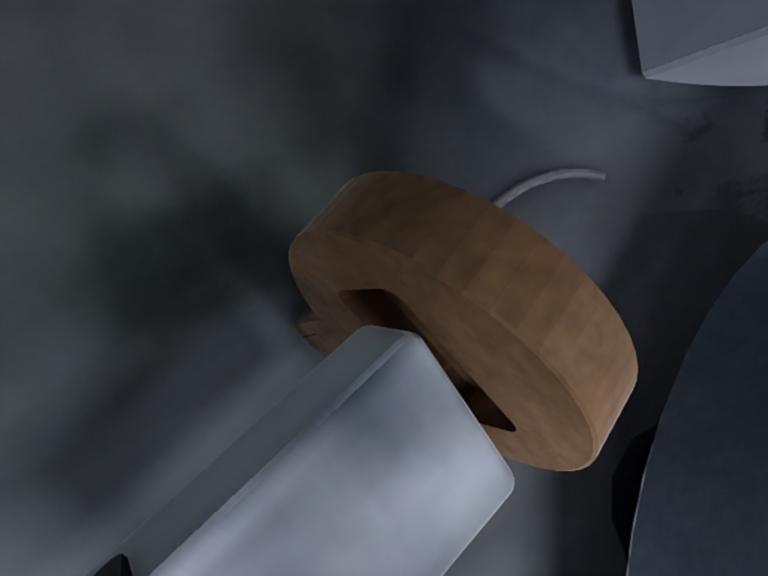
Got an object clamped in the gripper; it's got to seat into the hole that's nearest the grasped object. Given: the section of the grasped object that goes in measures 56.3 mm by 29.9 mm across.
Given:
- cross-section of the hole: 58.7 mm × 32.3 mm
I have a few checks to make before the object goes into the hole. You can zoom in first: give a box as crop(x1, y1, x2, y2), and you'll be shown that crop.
crop(210, 116, 670, 576)
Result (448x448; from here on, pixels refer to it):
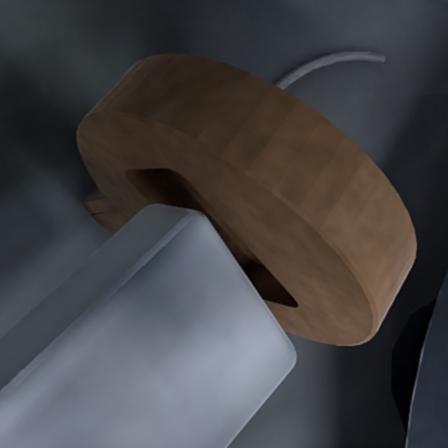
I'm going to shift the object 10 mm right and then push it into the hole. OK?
No. That move goes the wrong way. Tilt the object's tail end 9 degrees right, pivoting on its leading end. Shift the object 10 mm left. Then push it straight in.
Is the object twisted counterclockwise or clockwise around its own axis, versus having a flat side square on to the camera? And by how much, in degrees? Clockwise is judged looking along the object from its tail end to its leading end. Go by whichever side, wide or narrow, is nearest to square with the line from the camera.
clockwise, 32 degrees
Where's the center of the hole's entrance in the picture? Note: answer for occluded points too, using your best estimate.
(210, 239)
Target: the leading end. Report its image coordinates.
(228, 275)
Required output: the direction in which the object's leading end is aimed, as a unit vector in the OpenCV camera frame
[0.70, -0.62, 0.36]
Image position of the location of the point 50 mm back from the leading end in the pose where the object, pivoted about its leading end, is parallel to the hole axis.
(118, 434)
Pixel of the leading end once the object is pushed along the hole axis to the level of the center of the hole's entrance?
(238, 259)
